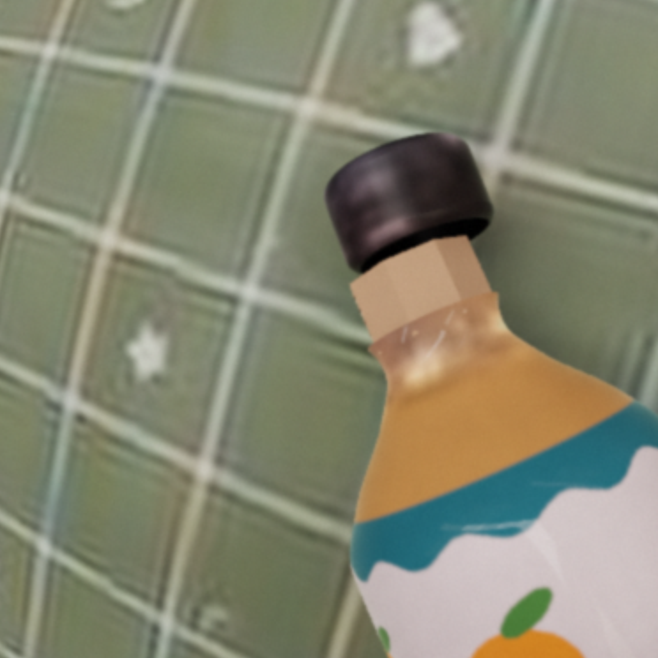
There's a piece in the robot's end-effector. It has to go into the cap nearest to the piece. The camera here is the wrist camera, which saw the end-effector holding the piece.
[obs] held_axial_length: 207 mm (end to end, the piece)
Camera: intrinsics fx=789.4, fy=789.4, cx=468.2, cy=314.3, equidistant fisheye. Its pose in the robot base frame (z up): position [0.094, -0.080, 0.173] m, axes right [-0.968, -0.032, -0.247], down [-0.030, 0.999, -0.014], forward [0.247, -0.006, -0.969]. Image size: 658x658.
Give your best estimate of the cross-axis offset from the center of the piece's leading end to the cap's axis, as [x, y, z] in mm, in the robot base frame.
[-3.3, -1.4, -3.0]

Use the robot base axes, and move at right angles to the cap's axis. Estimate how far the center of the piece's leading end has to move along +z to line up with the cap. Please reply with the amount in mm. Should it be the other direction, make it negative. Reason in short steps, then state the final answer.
Move right ≈ 4.2 mm, along [-0.89, -0.39, -0.26]
Move to the far side ≈ 1.9 mm, along [0.23, 0.11, -0.97]
z: 4.2 × -0.26 + 1.9 × -0.97 = -2.9 mm
Answer: -2.9

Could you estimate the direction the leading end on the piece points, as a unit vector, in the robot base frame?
[0.45, -0.90, -0.01]

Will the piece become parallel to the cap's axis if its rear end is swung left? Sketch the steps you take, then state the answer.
Leading end at (408, 265)
50 mm back along its center line: (517, 514)
If it were straight, that would be at (504, 518)
The difference has a component of 13.1 px right
At about 5.5 px/mm, that's 13.1 / 5.5 = 2.4 mm
Its rear end leans asin(2.4 / 50) = 3° that way, so its leading end points left
Answer: Yes
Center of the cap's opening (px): (424, 246)
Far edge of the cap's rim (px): (428, 259)
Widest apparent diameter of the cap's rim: 138 px
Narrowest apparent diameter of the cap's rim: 29 px
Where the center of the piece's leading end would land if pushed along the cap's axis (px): (403, 252)
